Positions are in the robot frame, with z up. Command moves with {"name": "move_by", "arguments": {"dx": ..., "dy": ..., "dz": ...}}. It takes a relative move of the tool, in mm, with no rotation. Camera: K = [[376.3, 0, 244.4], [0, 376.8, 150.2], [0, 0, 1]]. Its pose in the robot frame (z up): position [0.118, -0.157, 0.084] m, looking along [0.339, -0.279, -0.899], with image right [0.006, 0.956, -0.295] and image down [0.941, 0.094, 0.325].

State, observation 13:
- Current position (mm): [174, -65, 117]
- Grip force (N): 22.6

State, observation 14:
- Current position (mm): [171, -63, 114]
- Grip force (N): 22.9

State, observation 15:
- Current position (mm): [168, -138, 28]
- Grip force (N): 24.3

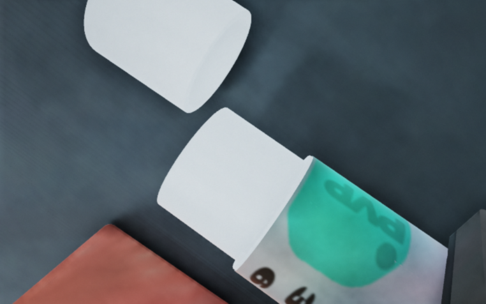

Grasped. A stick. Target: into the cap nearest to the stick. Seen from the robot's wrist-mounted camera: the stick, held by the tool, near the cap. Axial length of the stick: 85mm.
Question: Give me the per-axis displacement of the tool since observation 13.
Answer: [-6, -73, -89]

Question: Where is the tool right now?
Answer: [168, -138, 28]

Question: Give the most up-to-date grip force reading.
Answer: 24.3 N

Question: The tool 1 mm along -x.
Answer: {"name": "move_by", "arguments": {"dx": -1, "dy": 0, "dz": 0}}

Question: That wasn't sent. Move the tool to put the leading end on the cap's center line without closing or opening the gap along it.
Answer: {"name": "move_by", "arguments": {"dx": -10, "dy": 6, "dz": -17}}
